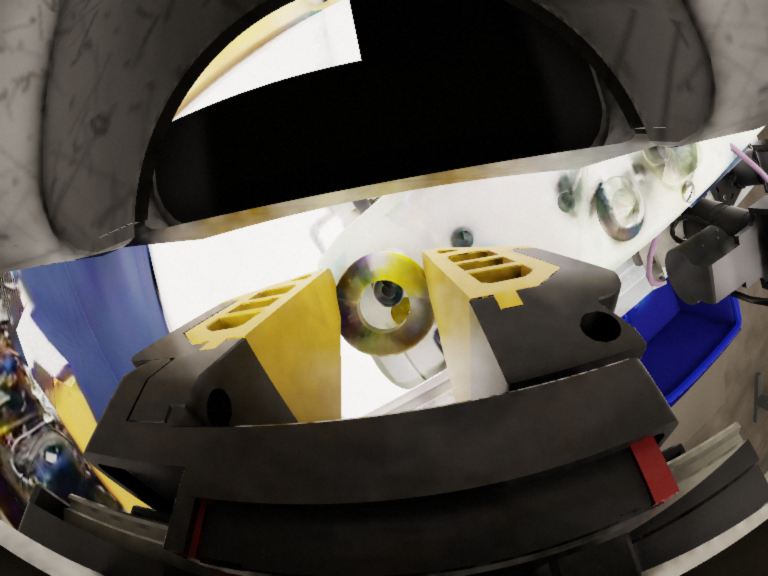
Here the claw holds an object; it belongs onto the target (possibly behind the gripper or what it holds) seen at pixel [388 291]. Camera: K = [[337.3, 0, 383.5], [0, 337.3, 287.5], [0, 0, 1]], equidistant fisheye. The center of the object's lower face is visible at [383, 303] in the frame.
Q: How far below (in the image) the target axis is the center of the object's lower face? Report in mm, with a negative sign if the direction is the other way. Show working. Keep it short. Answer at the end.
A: Leading end at [383, 303], target at [388, 291]
Gap along the axis ≈ 1.9 mm
Pushed straight on, it lands at [383, 302]
Its miss has a component of 11.1 px down in the image
Scale that way ≈ 2.77 px/mm
Offset = 11.1 / 2.77 = 4.0 mm
Answer: 4.0

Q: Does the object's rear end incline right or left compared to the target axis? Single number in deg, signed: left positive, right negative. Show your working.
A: Leading end at [383, 303]
10 mm back along its center line: [381, 310]
If it were straight, that would be at [382, 309]
The difference has a component of 0.8 px left
At about 3.11 px/mm, that's 0.8 / 3.11 = 0.3 mm
Its rear end leans asin(0.3 / 10) = 2° that way, so its leading end points right
Answer: 2
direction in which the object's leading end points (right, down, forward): [0.05, -0.16, 0.99]
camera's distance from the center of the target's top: 12.0 cm
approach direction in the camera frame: [0.03, -0.14, 0.99]
